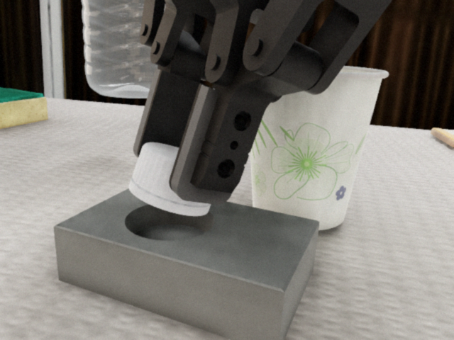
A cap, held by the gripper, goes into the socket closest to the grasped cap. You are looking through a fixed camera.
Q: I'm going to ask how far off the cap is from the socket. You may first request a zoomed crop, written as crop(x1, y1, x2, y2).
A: crop(60, 140, 250, 330)
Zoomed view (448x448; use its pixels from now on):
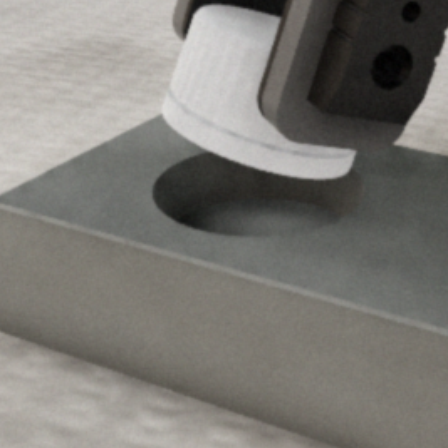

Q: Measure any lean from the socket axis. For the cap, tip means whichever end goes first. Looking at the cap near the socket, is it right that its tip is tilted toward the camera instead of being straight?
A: Yes
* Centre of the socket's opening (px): (260, 186)
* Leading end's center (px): (257, 137)
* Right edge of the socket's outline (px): (364, 184)
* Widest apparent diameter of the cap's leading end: 197 px
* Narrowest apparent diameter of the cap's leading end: 55 px
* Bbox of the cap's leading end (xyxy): [161, 99, 349, 179]
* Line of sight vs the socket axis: 64.6 degrees
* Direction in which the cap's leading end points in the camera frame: [-0.33, 0.93, 0.17]
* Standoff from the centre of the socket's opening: 8.8 mm
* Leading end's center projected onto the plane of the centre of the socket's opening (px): (257, 186)
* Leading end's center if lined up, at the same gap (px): (260, 137)
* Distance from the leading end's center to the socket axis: 0.4 mm
